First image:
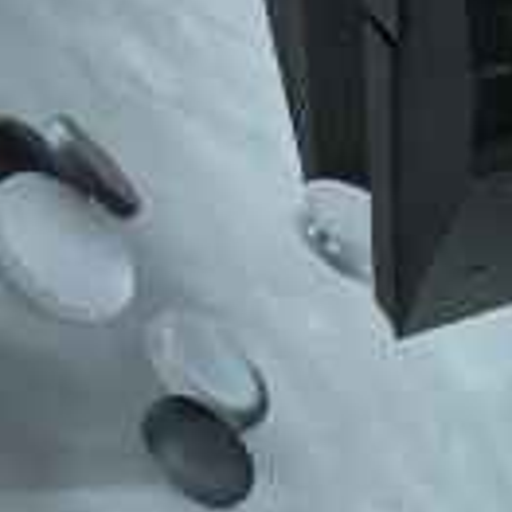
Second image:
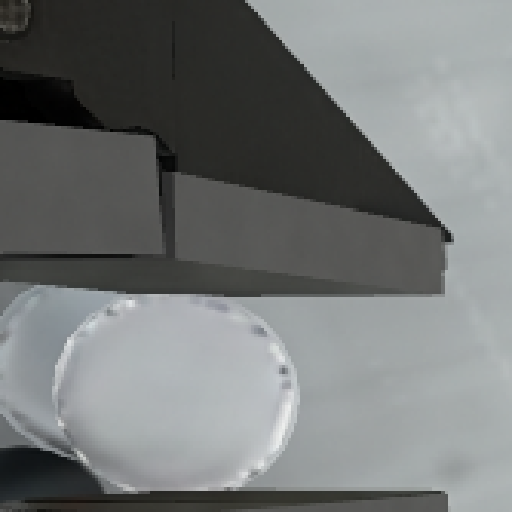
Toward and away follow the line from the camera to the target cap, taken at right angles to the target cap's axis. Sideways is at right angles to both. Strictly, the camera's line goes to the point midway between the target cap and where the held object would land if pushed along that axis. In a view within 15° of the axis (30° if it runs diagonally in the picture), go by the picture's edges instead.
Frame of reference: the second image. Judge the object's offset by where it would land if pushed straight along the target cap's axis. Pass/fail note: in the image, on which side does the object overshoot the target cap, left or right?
Right
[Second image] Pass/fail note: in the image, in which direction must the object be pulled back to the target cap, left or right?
Left
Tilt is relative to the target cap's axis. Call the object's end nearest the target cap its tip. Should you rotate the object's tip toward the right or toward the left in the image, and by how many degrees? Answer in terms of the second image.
Toward the left, 17.2°
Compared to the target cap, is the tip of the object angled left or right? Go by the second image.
Right.
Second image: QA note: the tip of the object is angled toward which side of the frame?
Right
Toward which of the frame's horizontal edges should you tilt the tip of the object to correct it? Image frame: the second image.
Toward the top edge
